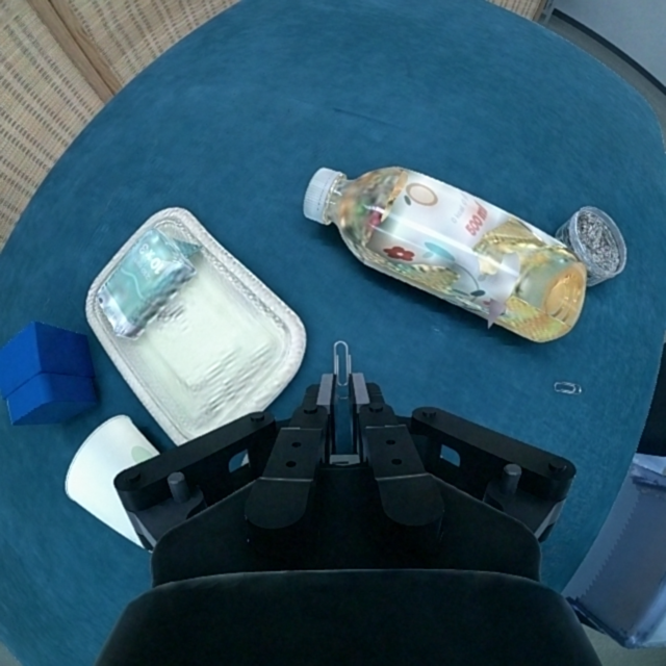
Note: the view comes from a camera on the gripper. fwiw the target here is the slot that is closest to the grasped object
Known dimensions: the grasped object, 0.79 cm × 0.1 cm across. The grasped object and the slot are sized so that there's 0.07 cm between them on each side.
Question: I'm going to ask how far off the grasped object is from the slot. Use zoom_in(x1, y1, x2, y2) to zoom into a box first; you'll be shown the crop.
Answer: zoom_in(270, 330, 430, 490)
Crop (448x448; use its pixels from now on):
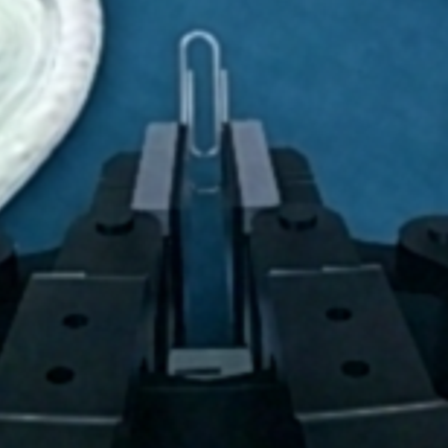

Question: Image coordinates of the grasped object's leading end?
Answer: (206, 194)

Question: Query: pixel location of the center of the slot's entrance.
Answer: (198, 371)

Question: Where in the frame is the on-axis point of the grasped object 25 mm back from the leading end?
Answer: (202, 52)

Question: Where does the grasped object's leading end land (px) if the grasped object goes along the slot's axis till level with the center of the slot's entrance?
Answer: (209, 375)

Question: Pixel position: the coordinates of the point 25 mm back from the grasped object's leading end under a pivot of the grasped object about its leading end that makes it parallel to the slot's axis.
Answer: (203, 56)

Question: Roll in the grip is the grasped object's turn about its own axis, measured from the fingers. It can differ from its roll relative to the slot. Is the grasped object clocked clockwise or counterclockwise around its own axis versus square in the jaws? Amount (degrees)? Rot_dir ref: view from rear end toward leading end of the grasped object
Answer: Hard to tell from this view: probably between 18° clockwise and 12° counterclockwise. I'd look again from closer, or from another side.

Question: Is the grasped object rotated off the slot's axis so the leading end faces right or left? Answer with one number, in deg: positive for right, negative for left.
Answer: 0

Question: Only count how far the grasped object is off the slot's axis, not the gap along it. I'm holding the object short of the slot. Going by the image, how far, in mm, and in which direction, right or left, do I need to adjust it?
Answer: 2 mm, left

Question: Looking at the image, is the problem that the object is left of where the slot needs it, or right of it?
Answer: It's right of it.

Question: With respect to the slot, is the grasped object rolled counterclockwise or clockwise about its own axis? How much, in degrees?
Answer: Hard to tell from this view: probably between 4° clockwise and 27° counterclockwise. A closer look or another angle would help.

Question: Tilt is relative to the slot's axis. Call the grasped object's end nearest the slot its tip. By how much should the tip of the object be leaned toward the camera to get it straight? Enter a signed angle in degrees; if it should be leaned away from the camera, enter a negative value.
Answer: -12°

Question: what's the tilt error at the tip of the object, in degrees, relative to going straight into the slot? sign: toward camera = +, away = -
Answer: +12°
